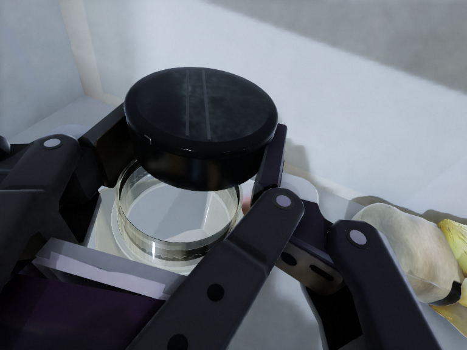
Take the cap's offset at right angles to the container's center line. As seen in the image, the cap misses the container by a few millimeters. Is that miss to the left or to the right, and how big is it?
To the right, 5.5 mm

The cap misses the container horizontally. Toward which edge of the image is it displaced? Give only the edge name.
right

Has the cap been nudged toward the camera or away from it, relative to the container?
Away from it

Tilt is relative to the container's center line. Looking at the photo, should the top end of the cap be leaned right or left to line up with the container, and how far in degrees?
Right, 4°

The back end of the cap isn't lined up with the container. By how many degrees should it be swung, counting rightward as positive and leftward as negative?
+4°

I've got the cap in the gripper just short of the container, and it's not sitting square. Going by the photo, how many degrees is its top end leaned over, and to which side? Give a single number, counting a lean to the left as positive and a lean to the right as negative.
4°
